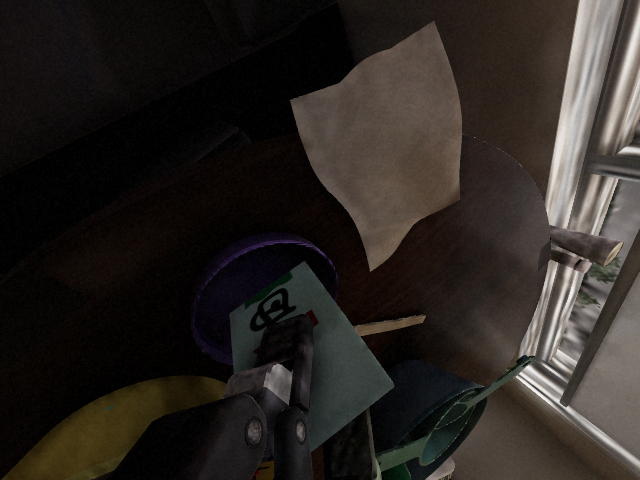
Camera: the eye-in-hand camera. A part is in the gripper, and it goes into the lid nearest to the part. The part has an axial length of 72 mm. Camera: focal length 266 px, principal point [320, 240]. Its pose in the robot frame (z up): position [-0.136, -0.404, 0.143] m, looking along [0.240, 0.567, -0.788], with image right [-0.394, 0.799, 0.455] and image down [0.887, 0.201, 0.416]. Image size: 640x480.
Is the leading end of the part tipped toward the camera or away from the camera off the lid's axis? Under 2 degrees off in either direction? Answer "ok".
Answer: away

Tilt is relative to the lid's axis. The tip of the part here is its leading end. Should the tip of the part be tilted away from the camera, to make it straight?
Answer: No

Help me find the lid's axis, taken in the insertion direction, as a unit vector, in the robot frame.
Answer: [0.00, 0.00, -1.00]

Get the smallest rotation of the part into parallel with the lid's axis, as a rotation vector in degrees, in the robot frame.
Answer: [-9, 3, 0]

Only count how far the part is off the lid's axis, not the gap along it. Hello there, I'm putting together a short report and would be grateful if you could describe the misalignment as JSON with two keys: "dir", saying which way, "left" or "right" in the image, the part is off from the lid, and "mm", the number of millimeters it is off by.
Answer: {"dir": "right", "mm": 7.4}

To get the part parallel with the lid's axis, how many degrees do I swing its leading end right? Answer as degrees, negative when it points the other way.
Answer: -5

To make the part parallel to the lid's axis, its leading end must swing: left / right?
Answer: left

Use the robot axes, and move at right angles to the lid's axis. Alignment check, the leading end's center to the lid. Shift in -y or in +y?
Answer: -y

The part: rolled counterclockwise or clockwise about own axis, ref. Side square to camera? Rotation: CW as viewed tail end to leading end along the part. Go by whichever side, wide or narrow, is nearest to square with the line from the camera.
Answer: counterclockwise

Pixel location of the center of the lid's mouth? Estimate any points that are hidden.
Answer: [274, 308]

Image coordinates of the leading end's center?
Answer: [290, 313]

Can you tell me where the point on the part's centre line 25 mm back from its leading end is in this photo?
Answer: [302, 341]

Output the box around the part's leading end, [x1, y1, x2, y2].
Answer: [228, 259, 342, 362]

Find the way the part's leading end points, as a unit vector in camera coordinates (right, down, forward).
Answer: [-0.34, -0.33, 0.88]

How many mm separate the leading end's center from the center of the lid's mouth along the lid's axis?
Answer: 10.3 mm

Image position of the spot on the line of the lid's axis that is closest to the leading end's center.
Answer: [279, 319]

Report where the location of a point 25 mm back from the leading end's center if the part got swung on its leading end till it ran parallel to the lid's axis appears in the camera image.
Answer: [308, 343]

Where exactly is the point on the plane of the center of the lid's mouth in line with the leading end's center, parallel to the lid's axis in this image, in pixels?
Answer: [284, 303]
